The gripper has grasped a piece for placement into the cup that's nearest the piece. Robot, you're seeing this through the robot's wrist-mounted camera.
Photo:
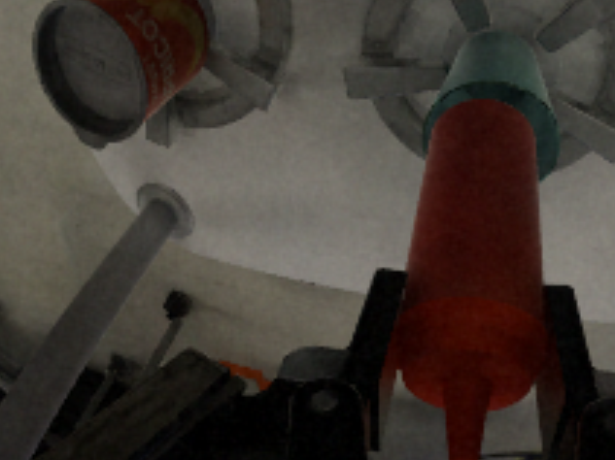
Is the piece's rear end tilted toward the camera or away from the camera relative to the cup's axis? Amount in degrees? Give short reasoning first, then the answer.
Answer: Leading end at (483, 142)
50 mm back along its center line: (476, 248)
If it were straight, that would be at (475, 239)
The difference has a component of 8.2 px away from the camera
At about 2.84 px/mm, that's 8.2 / 2.84 = 2.9 mm
Its rear end leans asin(2.9 / 50) = 3° that way, so its leading end points toward the camera
So: 3° away
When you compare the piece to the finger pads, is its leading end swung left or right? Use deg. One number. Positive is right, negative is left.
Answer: 0
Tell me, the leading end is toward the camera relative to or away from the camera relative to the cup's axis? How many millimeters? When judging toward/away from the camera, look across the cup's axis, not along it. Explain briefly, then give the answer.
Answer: Leading end at (483, 142), cup at (490, 143)
Gap along the axis ≈ 8.5 mm
Pushed straight in, it lands at (484, 129)
Its miss has a component of 13.3 px toward the camera
Scale that way ≈ 2.46 px/mm
Offset = 13.3 / 2.46 = 5.4 mm
So: 5.4 mm toward
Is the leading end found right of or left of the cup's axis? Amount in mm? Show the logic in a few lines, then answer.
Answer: Leading end at (483, 142), cup at (490, 143)
Gap along the axis ≈ 8.5 mm
Pushed straight in, it lands at (484, 129)
Its miss has a component of 7.7 px left
Scale that way ≈ 2.87 px/mm
Offset = 7.7 / 2.87 = 2.7 mm
So: 2.7 mm left
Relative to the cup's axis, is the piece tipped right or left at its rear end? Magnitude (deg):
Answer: 0°
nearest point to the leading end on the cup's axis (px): (490, 156)
